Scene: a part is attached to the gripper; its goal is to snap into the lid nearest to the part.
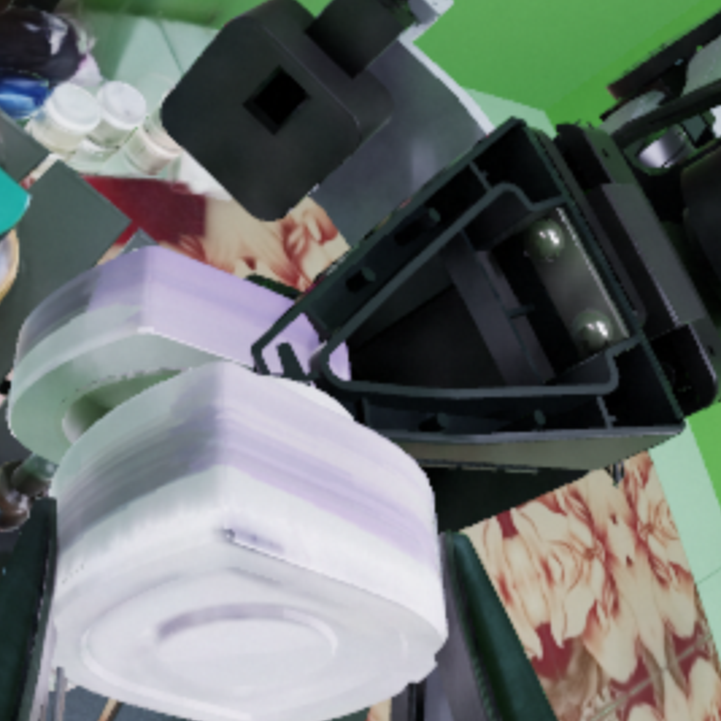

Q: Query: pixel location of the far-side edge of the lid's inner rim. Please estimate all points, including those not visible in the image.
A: [183, 478]
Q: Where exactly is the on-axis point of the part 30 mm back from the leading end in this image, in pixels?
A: [245, 636]
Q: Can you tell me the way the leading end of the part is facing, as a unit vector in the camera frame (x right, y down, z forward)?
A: [0.00, -0.86, 0.51]
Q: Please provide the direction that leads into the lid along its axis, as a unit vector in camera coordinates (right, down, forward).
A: [0.01, -0.95, 0.31]
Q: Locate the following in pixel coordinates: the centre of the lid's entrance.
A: [181, 433]
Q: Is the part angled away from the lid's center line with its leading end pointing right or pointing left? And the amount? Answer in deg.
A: 0°
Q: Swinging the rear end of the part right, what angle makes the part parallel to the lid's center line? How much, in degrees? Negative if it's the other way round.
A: 0
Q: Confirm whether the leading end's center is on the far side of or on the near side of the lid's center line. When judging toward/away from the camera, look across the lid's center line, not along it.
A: Near side
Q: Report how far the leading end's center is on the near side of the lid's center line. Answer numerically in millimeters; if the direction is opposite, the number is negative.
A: 8.3
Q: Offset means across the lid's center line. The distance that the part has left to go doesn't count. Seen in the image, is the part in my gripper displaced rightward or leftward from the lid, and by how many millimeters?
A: Rightward, 9.5 mm
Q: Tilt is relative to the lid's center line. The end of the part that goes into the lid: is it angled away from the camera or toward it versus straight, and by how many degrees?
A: Away from the camera, 13°
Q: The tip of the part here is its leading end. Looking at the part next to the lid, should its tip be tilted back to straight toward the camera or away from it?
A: Its tip should be tilted back toward the camera.
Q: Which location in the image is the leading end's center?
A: [242, 453]
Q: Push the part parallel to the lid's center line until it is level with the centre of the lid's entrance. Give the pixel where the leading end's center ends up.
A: [242, 410]
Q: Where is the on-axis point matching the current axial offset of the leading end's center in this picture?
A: [179, 474]
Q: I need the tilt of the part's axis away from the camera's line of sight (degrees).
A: 53°
